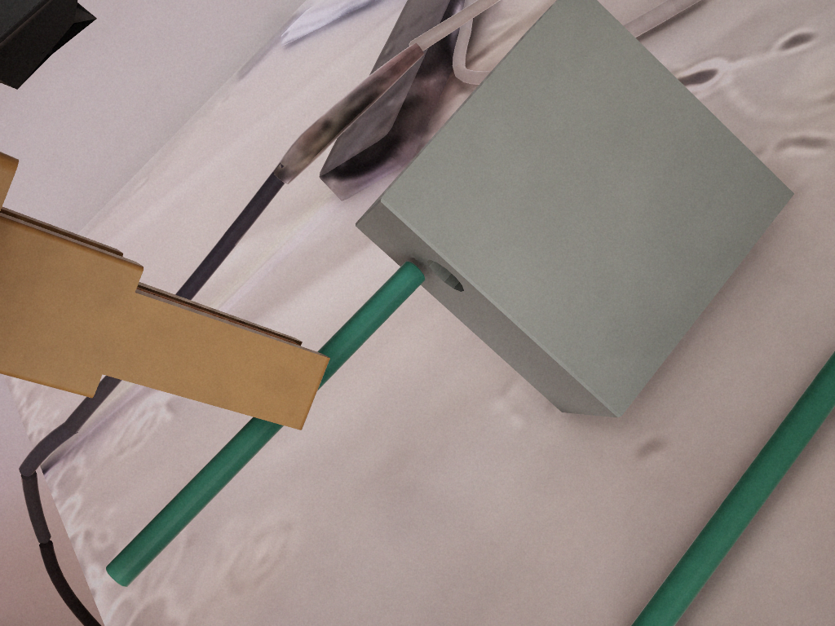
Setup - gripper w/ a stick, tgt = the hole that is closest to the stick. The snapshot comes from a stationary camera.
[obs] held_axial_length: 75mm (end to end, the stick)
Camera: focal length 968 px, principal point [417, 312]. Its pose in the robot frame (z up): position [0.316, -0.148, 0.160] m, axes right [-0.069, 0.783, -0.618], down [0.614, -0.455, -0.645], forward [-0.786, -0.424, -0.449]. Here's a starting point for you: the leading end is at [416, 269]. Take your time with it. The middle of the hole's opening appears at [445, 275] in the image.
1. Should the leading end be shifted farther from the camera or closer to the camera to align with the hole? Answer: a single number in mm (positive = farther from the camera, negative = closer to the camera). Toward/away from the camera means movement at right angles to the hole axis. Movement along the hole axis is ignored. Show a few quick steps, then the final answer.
Leading end at [416, 269], hole at [445, 275]
Gap along the axis ≈ 1.5 mm
Pushed straight in, it lands at [421, 263]
Its miss has a component of 6.6 px farther from the camera
Scale that way ≈ 1.3 px/mm
Offset = 6.6 / 1.3 = 5.1 mm
Answer: -5.1
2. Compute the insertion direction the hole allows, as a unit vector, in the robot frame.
[-0.66, 0.76, 0.00]
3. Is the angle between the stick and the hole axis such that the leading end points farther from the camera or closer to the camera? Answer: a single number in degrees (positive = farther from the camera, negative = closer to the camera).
1
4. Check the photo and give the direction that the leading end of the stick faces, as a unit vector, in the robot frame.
[-0.65, 0.76, -0.06]
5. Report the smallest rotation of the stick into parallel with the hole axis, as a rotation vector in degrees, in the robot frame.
[3, 2, 0]
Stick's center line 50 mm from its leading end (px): [222, 468]
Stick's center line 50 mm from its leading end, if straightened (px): [234, 479]
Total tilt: 4°
